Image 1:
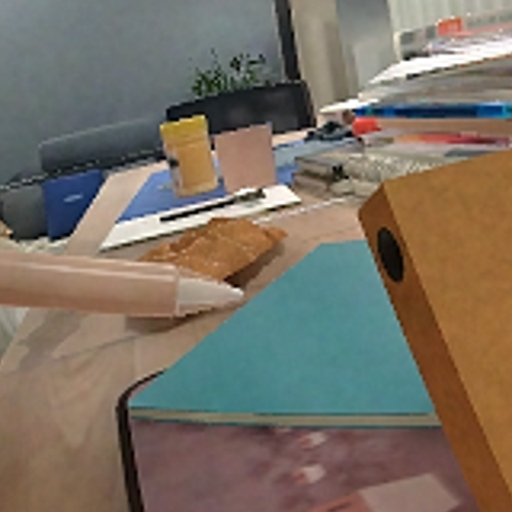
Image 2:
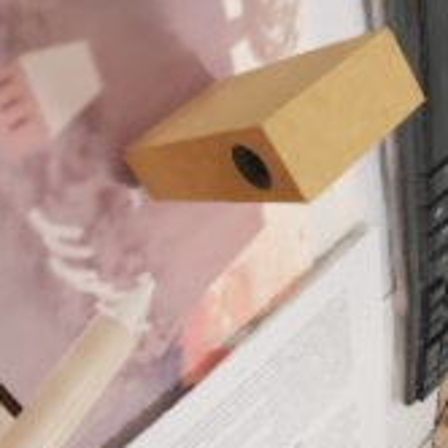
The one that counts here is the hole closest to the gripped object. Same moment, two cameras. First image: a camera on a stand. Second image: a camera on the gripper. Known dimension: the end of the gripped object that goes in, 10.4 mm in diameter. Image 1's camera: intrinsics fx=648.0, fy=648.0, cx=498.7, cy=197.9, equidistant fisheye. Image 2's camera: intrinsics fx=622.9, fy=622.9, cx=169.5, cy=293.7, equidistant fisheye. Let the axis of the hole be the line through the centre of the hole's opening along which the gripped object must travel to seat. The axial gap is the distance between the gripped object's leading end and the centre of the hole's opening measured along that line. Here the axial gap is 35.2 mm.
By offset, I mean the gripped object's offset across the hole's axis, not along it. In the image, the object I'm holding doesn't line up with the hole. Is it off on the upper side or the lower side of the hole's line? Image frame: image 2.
lower
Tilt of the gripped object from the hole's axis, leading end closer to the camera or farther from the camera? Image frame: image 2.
Farther
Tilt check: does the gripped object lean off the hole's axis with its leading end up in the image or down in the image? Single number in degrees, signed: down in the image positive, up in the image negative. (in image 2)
-11
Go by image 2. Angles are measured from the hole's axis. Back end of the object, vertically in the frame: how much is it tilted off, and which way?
11°, down
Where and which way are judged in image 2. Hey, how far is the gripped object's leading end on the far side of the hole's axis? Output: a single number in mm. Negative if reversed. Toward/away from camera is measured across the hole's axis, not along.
1.0
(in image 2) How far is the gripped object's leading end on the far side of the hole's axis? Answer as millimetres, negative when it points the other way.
1.0
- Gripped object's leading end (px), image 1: (242, 294)
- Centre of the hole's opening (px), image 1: (390, 255)
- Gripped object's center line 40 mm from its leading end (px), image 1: (42, 281)
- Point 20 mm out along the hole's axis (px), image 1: (308, 282)
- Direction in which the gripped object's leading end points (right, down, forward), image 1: [0.83, 0.09, 0.54]
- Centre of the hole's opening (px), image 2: (251, 167)
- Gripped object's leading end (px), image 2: (152, 282)
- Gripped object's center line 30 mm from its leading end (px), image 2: (70, 390)
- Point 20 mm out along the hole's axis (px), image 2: (188, 219)
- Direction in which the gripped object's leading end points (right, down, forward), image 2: [0.52, -0.72, 0.47]
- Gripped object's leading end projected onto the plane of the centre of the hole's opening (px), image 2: (264, 186)
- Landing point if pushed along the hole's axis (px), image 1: (396, 245)
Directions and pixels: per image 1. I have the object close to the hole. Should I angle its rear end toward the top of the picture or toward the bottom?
Bottom
